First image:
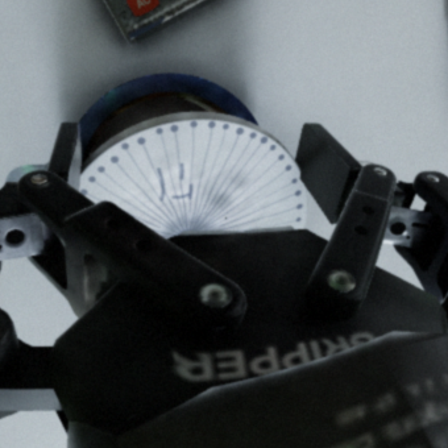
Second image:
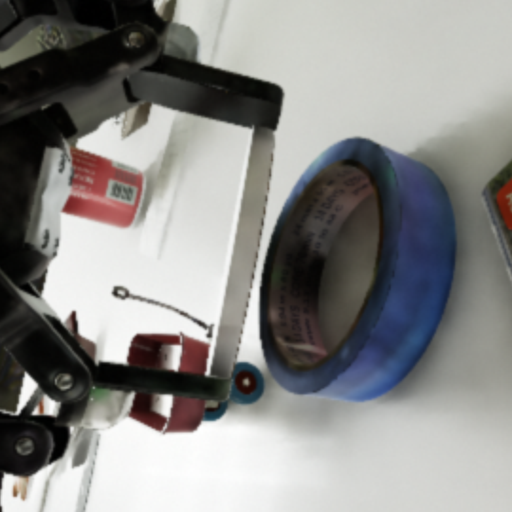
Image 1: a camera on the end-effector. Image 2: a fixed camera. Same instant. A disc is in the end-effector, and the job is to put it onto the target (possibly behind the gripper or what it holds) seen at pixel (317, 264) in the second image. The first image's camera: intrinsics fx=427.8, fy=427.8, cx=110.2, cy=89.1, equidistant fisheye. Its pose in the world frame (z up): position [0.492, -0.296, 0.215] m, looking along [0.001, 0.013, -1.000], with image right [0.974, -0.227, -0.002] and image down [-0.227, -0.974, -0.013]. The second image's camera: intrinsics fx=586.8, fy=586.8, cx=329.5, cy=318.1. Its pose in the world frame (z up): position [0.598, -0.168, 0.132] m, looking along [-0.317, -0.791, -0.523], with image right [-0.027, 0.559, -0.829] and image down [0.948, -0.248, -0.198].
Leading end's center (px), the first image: x=185, y=224
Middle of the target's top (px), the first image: x=169, y=178
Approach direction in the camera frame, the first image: [0.00, 0.01, 1.00]
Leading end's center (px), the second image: x=247, y=266
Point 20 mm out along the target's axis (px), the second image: x=269, y=250
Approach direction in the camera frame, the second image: [0.83, 0.20, 0.52]
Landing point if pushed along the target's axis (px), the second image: x=295, y=278
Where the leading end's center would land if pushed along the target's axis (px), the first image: x=178, y=211

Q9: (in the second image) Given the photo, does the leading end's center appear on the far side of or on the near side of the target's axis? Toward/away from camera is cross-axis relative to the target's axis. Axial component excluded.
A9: Far side

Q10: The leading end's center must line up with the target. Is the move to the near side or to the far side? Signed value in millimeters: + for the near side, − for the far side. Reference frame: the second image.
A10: 14

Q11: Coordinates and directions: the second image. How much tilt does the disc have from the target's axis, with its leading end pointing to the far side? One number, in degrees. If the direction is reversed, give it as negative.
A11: -19.6

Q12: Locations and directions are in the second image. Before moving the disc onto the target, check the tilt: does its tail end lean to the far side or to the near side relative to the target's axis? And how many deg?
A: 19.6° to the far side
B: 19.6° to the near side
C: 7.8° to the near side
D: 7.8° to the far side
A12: A

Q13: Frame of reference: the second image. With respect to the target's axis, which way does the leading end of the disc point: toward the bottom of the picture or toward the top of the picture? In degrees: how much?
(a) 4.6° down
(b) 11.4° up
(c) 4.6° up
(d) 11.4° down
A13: c

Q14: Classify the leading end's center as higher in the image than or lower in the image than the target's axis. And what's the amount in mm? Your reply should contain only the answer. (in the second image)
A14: Lower, 8 mm

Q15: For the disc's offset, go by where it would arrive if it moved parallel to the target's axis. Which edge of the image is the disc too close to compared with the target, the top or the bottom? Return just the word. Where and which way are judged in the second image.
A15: bottom

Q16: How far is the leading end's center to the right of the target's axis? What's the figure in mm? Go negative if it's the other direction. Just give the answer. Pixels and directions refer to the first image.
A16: 4

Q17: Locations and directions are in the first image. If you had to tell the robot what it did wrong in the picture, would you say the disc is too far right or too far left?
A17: I'd say it's too far right.
